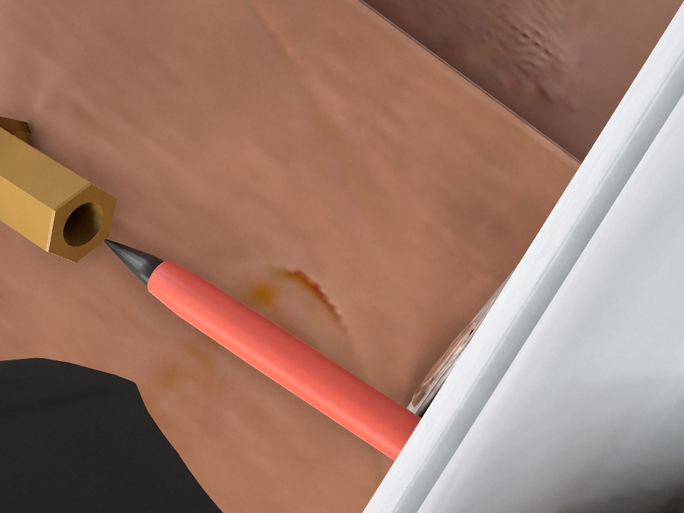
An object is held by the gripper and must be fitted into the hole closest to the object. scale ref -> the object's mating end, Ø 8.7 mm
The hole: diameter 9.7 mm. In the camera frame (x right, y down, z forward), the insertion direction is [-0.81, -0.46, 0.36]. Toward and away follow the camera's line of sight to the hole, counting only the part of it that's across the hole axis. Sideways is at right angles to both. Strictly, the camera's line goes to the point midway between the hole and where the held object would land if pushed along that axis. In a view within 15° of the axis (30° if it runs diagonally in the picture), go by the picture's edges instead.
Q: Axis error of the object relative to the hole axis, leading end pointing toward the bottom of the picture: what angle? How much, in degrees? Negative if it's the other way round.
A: 0
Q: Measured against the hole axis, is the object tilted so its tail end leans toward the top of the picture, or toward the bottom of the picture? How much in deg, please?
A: 0°
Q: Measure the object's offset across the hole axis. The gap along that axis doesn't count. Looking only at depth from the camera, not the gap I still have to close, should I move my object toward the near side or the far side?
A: Toward the near side.
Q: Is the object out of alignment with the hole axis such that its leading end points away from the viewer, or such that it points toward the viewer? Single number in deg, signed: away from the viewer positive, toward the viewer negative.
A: -10
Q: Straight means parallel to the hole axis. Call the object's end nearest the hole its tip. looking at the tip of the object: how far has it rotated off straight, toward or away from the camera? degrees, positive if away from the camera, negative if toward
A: -10°
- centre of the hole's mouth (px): (83, 224)
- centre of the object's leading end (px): (105, 240)
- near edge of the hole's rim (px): (69, 215)
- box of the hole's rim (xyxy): [63, 202, 102, 246]
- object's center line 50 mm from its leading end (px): (310, 375)
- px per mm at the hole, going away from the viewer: 3.3
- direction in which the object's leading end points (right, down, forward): [-0.84, -0.52, 0.19]
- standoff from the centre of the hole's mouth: 2.7 mm
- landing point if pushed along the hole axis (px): (95, 234)
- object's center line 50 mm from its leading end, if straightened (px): (302, 367)
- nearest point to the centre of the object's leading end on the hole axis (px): (93, 230)
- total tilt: 11°
